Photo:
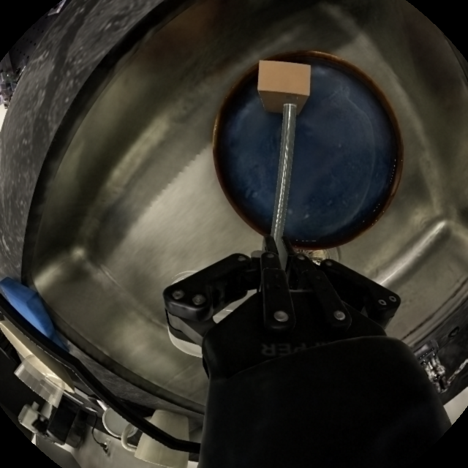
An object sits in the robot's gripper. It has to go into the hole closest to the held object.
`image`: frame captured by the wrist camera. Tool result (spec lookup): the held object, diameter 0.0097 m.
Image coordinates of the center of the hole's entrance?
(290, 104)

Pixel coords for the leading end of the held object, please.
(290, 105)

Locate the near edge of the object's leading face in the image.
(290, 103)

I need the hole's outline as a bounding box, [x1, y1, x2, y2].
[283, 102, 297, 106]

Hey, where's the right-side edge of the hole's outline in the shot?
(297, 105)

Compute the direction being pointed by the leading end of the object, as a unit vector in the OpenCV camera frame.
[0.07, -0.94, -0.34]

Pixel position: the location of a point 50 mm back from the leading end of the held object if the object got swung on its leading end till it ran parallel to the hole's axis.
(284, 166)

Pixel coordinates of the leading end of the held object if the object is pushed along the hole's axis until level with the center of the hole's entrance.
(290, 102)

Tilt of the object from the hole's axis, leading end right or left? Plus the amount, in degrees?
left, 1°

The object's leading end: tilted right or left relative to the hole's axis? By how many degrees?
left, 1°

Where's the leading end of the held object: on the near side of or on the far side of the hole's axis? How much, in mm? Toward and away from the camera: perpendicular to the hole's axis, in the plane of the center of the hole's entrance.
Can't tell exactly from this view: somewhere between 9.0 mm to the near side and 6.0 mm to the far side. A closer look or another angle would help.

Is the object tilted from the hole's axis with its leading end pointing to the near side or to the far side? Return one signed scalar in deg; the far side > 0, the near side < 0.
+5

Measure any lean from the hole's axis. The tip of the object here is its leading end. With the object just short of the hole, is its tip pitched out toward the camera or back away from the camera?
Back away from the camera
